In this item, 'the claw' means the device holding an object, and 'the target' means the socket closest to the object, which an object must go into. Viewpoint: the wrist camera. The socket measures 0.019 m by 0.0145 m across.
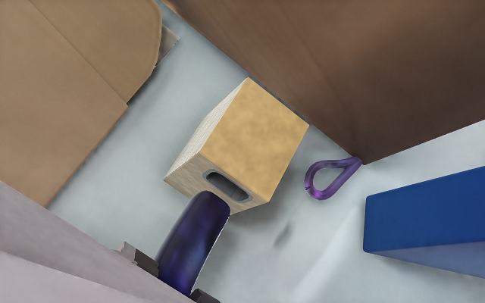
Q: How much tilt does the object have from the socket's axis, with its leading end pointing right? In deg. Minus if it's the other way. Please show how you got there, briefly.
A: Leading end at (215, 198)
30 mm back along its center line: (178, 261)
If it were straight, that would be at (177, 261)
The difference has a component of 0.9 px right
At about 2.61 px/mm, that's 0.9 / 2.61 = 0.3 mm
Its rear end leans asin(0.3 / 30) = 1° that way, so its leading end points left
=> -1

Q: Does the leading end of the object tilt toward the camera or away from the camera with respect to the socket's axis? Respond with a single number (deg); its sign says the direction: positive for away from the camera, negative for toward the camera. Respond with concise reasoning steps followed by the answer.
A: If it were straight, the object would be seen about 70° from end-on
It's seen about 67° from end-on
Its rear end leans 70 - 67 = 3° toward the camera, so its leading end points away from the camera
=> 3

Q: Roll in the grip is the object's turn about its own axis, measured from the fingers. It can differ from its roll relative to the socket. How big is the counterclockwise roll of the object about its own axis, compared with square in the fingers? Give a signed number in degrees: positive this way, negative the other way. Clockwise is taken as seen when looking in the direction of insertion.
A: -2

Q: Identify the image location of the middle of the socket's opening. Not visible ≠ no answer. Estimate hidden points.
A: (227, 186)

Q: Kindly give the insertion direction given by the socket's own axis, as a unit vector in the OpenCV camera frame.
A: [0.46, -0.77, 0.44]

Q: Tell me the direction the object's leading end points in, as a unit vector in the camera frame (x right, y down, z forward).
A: [0.43, -0.75, 0.50]

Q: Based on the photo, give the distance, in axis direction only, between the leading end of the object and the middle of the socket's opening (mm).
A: 7.0 mm

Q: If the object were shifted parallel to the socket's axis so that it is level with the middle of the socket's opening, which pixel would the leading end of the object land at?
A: (223, 184)
